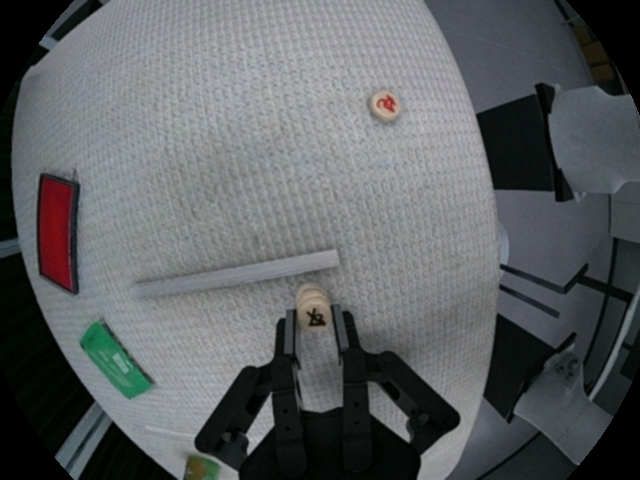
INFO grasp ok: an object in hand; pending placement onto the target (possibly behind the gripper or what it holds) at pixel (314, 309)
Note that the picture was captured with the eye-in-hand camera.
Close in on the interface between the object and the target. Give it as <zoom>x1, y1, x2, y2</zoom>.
<zoom>260, 280, 360, 380</zoom>
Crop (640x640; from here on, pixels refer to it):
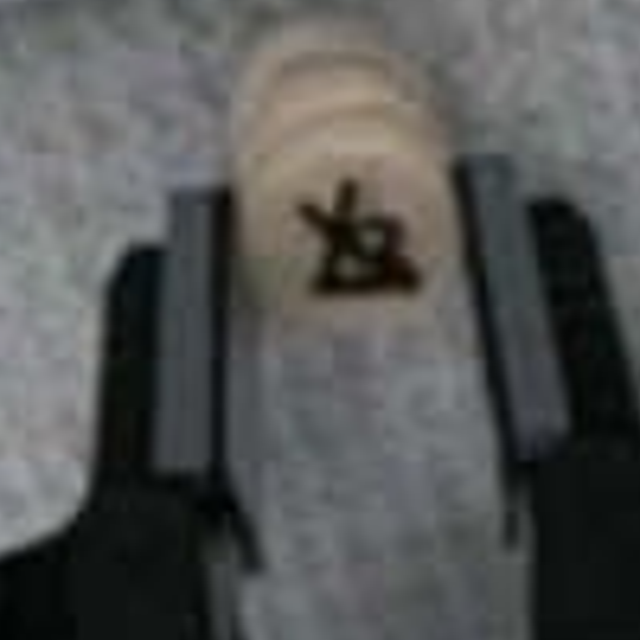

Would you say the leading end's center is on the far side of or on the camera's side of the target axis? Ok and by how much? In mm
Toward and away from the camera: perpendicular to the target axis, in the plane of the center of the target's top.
Far side, 0.3 mm

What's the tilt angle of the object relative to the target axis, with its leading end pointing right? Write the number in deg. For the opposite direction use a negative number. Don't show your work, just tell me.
5

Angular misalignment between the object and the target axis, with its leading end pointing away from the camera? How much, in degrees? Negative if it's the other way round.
1

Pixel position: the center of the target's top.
(347, 188)

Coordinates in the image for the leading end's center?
(349, 199)

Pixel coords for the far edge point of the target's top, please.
(365, 273)

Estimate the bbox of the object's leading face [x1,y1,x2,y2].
[244, 104, 453, 288]

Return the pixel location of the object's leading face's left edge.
(246, 215)

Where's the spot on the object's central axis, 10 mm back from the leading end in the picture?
(350, 241)

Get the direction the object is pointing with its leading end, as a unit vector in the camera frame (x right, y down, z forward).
[-0.03, -0.17, 0.98]

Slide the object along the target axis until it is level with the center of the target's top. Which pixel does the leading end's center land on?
(347, 190)

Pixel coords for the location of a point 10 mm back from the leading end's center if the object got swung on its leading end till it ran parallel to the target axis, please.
(358, 241)

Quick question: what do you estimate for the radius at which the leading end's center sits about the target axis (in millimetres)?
0.3 mm
